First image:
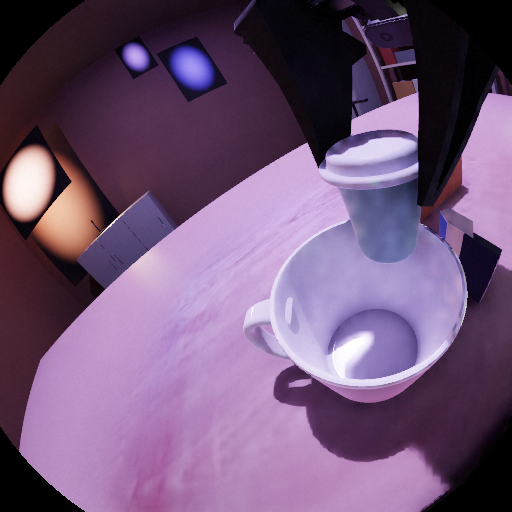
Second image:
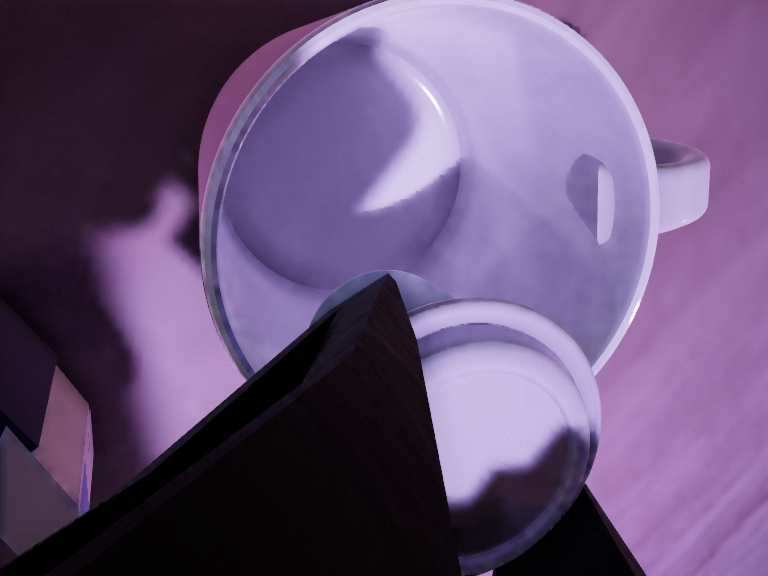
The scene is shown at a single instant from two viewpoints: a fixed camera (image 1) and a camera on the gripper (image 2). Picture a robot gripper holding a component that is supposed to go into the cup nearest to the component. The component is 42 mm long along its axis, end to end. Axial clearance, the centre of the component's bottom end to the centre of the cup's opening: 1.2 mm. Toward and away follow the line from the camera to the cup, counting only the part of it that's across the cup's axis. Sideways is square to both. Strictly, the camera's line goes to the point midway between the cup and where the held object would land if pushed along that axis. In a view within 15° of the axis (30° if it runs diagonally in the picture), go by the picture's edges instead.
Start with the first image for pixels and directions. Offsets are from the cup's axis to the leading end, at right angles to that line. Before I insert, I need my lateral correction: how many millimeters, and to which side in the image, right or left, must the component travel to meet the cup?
11 mm, left
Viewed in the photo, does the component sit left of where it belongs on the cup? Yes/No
No
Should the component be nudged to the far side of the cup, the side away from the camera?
No
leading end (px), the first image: [388, 243]
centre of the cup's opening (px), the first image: [364, 277]
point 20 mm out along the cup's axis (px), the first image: [356, 235]
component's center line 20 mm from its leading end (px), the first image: [383, 200]
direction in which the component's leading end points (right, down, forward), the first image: [0.45, 0.70, 0.55]
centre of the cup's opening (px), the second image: [450, 247]
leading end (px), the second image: [378, 339]
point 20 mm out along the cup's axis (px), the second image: [500, 284]
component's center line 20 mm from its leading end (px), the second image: [417, 391]
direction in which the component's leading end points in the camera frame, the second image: [-0.28, -0.30, 0.91]
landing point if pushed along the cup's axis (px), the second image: [376, 337]
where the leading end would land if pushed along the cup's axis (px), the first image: [388, 245]
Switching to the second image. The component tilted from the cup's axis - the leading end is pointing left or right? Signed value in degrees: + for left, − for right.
0
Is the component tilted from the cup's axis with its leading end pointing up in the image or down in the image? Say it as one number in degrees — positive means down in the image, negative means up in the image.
0
